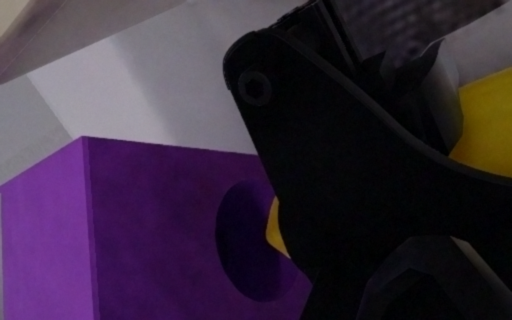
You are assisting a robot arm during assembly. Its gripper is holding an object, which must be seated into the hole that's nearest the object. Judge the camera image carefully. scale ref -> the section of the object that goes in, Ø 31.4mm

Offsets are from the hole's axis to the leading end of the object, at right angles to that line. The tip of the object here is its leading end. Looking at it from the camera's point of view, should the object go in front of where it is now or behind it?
behind
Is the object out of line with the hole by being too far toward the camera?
Yes
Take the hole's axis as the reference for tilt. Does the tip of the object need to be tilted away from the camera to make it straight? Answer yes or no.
yes
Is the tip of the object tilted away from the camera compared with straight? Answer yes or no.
no
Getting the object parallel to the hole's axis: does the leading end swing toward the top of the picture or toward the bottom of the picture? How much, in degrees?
9° up
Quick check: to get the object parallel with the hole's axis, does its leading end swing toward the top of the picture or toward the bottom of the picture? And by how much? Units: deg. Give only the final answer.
9° up
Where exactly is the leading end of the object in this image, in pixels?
(267, 238)
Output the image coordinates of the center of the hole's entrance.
(261, 238)
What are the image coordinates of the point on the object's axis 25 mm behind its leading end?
(353, 204)
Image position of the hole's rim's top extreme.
(249, 178)
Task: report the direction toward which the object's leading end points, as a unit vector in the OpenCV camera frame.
[-0.86, 0.40, 0.32]
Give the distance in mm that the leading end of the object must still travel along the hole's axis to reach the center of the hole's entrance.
5.2 mm
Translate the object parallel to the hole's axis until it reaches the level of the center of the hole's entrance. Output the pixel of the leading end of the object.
(253, 241)
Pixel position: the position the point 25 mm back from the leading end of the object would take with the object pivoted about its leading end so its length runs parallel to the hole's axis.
(344, 222)
